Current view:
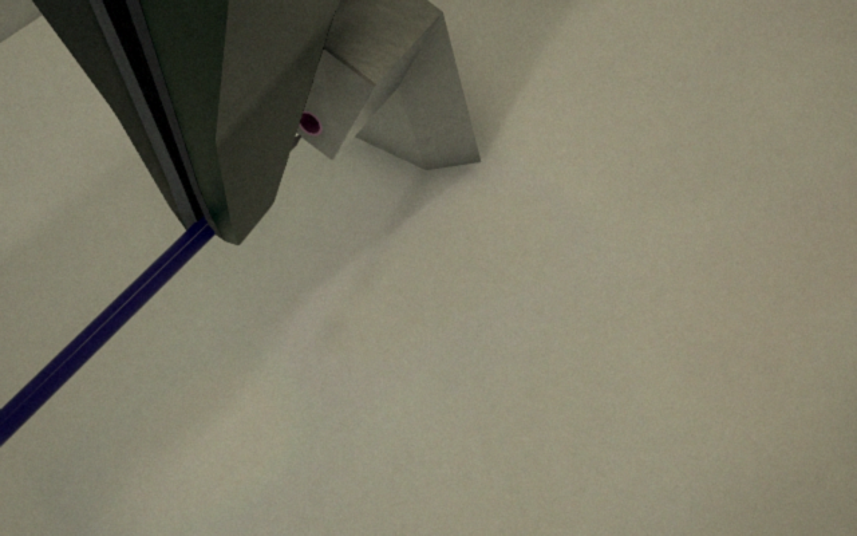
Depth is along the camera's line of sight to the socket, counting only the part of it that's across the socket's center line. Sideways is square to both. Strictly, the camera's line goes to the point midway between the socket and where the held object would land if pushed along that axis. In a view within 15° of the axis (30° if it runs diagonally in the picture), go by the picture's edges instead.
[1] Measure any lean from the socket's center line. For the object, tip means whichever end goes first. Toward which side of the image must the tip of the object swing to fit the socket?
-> Left
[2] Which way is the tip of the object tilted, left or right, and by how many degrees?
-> Right, 2 degrees
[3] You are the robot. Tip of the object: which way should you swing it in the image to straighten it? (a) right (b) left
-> b
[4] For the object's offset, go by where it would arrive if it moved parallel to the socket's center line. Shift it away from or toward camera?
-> Away
